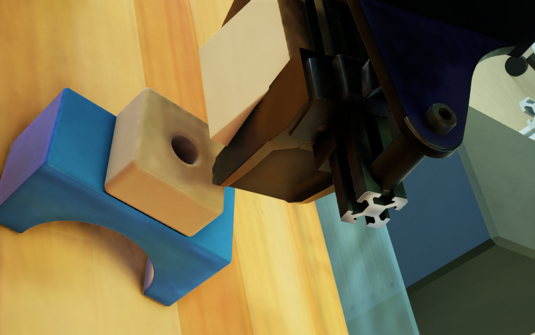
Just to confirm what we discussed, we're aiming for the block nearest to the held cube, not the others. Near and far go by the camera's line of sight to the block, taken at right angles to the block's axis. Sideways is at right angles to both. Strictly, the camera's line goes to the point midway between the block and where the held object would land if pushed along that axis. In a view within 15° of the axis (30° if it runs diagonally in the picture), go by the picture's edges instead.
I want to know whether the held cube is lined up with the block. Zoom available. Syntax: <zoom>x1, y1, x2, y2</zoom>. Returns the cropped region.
<zoom>20, 0, 340, 320</zoom>
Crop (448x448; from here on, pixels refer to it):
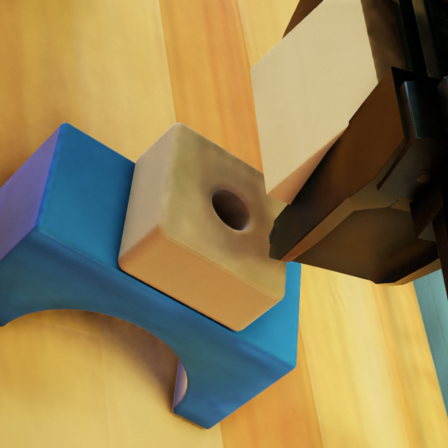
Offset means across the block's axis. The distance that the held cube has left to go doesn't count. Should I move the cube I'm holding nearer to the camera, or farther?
I should move it nearer.
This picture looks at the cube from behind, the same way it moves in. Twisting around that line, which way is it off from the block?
Counterclockwise.
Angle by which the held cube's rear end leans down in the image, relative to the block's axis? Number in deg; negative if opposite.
0
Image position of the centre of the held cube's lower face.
[317, 158]
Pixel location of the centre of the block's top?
[231, 207]
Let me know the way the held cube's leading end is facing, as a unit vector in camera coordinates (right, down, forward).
[-0.67, 0.51, 0.54]
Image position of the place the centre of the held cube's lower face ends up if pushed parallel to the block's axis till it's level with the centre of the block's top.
[248, 215]
